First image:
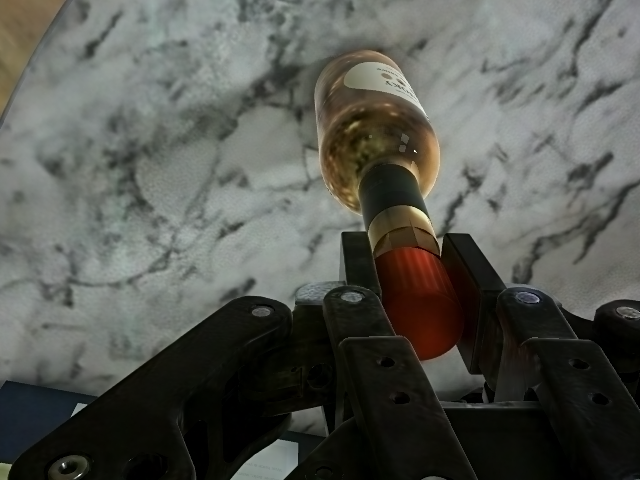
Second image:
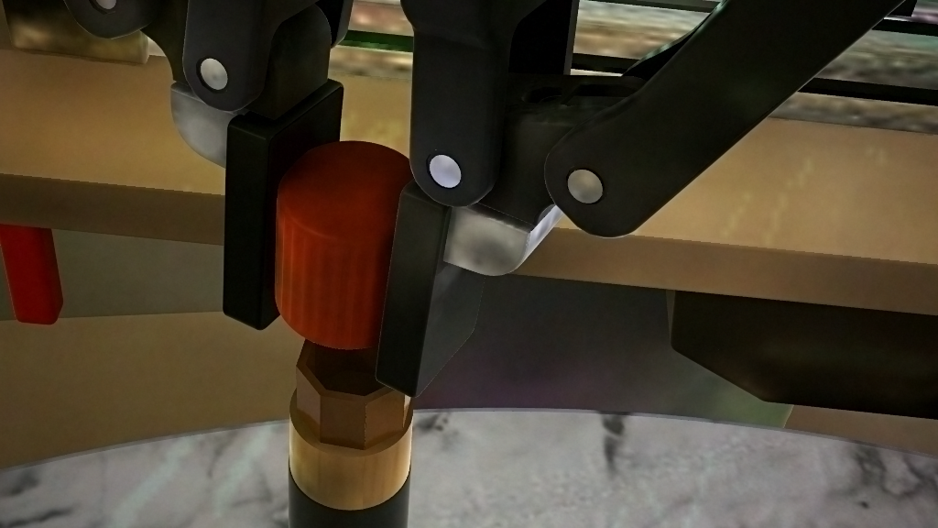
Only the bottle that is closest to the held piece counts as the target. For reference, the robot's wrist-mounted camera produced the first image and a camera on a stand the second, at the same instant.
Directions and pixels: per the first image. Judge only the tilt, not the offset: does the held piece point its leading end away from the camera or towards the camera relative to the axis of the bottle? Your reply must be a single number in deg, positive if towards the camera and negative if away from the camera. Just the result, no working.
+3
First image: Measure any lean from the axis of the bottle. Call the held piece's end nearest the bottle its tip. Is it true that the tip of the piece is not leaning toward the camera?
No
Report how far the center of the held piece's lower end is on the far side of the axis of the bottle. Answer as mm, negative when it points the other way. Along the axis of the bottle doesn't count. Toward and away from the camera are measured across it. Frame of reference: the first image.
-4.6
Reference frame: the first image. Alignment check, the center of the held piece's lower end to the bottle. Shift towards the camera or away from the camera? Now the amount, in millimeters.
4.6 mm away
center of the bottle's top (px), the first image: (412, 274)
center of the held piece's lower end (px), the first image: (404, 282)
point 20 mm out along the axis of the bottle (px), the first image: (424, 316)
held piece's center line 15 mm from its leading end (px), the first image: (414, 317)
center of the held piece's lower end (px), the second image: (347, 293)
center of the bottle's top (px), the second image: (355, 357)
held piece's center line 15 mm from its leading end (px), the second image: (348, 224)
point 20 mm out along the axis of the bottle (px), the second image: (357, 266)
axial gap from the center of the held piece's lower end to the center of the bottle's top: 9.5 mm
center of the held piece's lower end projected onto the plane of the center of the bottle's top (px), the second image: (346, 334)
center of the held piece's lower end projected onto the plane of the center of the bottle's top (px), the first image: (400, 263)
